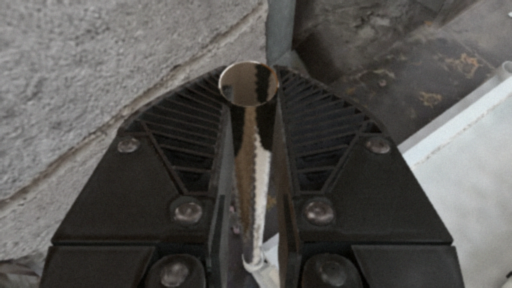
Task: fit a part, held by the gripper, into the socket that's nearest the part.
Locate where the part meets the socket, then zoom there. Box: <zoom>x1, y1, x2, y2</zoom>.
<zoom>210, 188, 310, 288</zoom>
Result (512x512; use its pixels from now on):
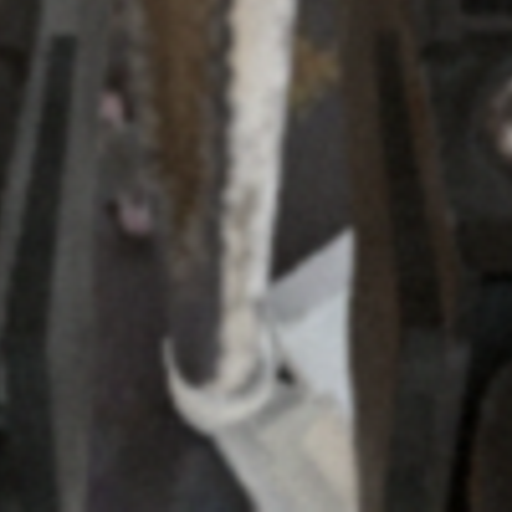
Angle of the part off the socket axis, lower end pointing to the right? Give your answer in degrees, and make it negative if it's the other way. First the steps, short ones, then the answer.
Lower end at (214, 347)
50 mm back along its center line: (213, 281)
If it were straight, that would be at (216, 301)
The difference has a component of 2.7 px to the left
At about 6.89 px/mm, that's 2.7 / 6.89 = 0.4 mm
Its top leans asin(0.4 / 50) = 0° that way
Answer: 0
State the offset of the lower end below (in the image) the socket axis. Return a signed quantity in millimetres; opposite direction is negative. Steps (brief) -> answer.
Lower end at (214, 347), socket at (224, 346)
Gap along the axis ≈ 2.3 mm
Pushed straight in, it lands at (214, 348)
Its miss has a component of 2.2 px toward the bottom of the picture
Scale that way ≈ 6.06 px/mm
Offset = 2.2 / 6.06 = 0.4 mm
Answer: 0.4
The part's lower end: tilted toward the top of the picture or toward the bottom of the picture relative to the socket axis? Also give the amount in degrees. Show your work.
Lower end at (214, 347)
50 mm back along its center line: (213, 281)
If it were straight, that would be at (216, 301)
The difference has a component of 20.5 px toward the top of the picture
At about 7.13 px/mm, that's 20.5 / 7.13 = 2.9 mm
Its top leans asin(2.9 / 50) = 3° that way, so its lower end points toward the bottom of the picture
Answer: down, 3°
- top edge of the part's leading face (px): (215, 300)
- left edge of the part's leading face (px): (169, 347)
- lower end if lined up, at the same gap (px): (224, 344)
